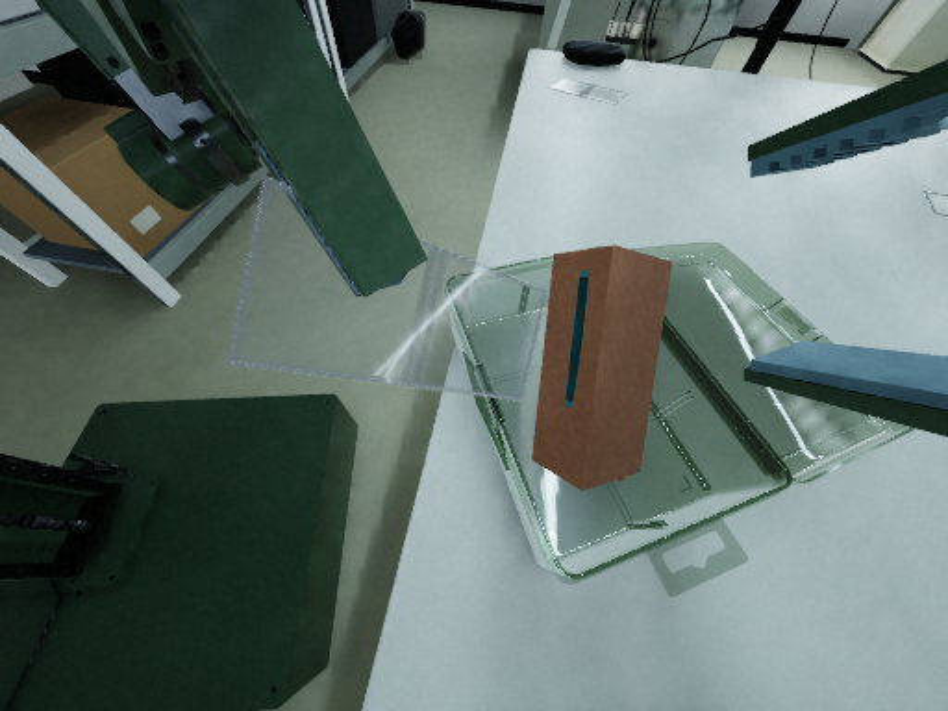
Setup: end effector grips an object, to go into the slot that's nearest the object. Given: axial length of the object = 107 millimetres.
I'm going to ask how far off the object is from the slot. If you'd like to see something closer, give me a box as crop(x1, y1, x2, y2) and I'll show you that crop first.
crop(170, 60, 700, 590)
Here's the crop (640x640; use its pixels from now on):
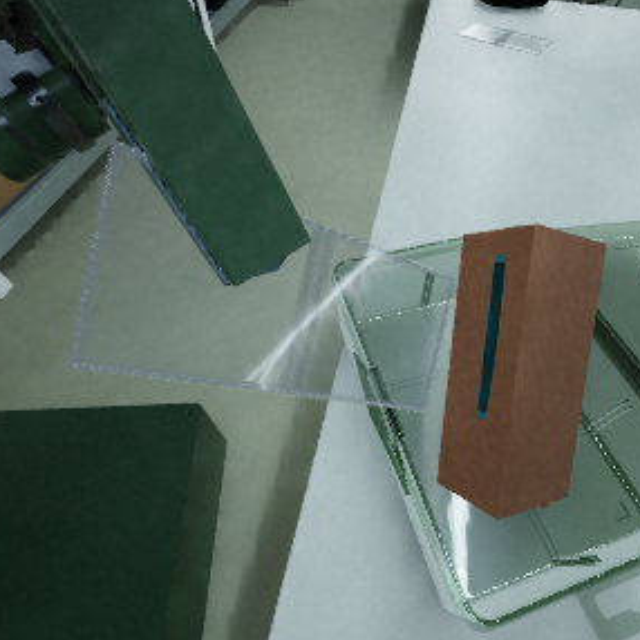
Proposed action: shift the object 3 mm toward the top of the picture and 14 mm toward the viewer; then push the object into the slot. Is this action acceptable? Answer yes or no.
No. Swing the object's tail end 10 degrees toward the bottom of the picture, pivoting on its leading end. Then make that move, and push it straight in.
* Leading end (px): (439, 345)
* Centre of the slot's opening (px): (491, 339)
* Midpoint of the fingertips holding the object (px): (265, 261)
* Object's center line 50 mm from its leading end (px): (320, 314)
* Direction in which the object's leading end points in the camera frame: [0.81, 0.17, 0.56]
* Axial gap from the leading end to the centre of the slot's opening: 12 mm
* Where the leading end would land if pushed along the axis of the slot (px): (462, 345)
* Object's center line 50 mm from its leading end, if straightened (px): (316, 343)
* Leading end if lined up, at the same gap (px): (468, 338)
